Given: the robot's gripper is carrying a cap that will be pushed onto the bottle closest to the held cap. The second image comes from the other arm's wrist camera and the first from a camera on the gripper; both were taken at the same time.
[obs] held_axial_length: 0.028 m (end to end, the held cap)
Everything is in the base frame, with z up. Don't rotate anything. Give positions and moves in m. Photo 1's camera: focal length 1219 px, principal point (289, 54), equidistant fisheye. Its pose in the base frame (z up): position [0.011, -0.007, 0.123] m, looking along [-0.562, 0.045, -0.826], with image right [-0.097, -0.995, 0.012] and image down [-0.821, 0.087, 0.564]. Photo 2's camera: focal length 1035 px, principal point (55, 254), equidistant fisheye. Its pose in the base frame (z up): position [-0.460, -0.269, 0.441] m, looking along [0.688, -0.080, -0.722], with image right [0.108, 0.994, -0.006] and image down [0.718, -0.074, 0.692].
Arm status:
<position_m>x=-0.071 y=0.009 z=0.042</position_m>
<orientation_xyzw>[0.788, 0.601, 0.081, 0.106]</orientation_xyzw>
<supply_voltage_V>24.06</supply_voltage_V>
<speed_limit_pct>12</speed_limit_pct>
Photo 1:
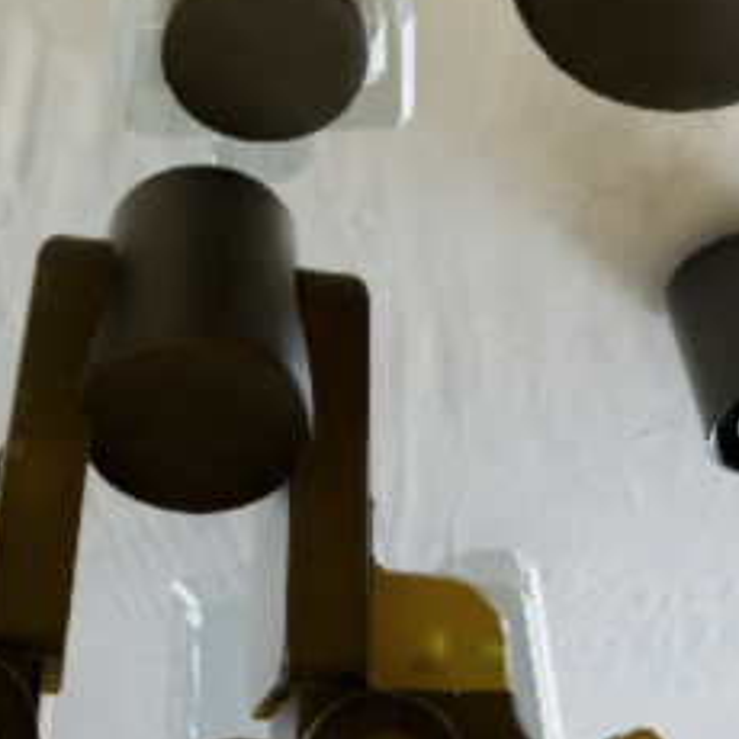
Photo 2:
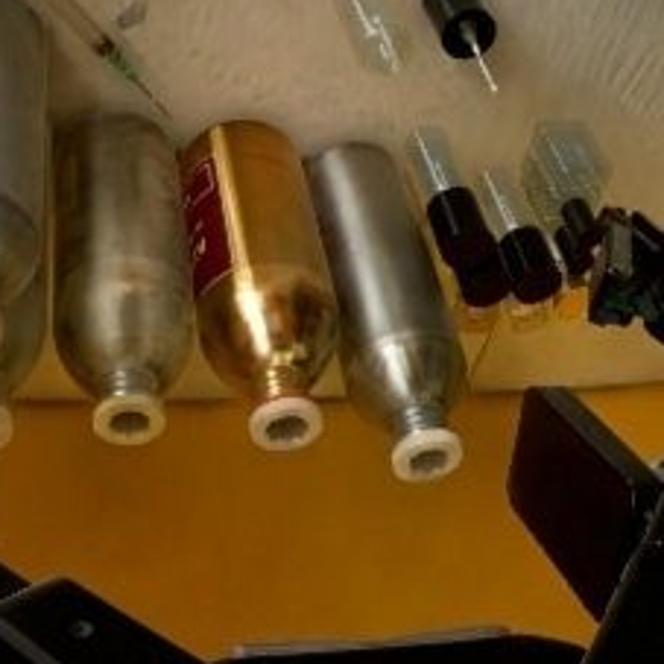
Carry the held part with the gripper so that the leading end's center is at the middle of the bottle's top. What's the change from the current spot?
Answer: x=-0.002 y=-0.006 z=-0.018
